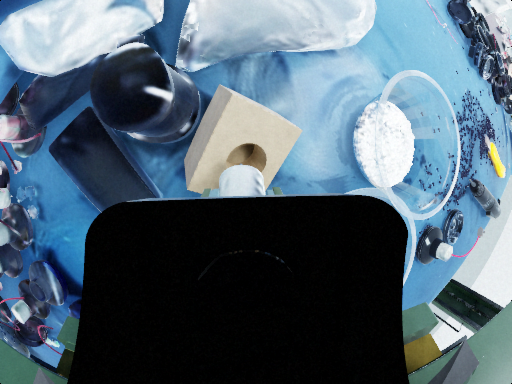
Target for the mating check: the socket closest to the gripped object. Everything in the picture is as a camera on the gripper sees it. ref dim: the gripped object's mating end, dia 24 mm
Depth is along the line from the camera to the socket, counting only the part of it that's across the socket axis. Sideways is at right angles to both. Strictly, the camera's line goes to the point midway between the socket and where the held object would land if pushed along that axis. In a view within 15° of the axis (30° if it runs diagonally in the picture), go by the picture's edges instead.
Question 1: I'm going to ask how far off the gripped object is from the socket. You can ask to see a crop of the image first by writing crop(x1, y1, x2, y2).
crop(200, 110, 300, 210)
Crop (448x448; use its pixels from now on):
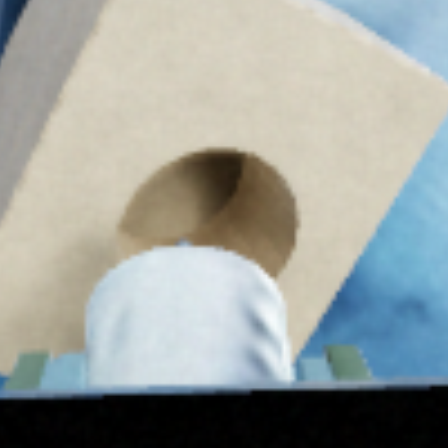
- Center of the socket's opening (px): (209, 236)
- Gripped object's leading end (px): (183, 245)
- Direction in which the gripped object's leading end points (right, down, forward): [-0.07, -0.74, 0.67]
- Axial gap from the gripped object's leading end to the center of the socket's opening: 2 mm
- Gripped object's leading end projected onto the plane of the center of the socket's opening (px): (180, 240)
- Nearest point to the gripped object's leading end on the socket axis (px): (212, 241)
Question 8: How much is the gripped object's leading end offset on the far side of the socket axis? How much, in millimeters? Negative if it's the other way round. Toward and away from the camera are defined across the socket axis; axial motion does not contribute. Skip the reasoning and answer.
-2
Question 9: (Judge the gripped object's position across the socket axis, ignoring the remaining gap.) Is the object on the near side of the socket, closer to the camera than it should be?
Yes
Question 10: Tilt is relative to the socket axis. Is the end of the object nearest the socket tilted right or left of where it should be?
right
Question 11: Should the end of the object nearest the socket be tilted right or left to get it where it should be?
left
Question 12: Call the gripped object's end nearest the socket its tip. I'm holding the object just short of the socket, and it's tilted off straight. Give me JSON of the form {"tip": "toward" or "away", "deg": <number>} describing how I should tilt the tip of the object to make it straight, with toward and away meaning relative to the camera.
{"tip": "away", "deg": 5}
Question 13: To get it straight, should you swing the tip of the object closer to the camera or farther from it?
farther
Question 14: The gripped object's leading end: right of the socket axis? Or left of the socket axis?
Left
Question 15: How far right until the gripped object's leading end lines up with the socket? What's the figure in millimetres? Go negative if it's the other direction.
4
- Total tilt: 18°
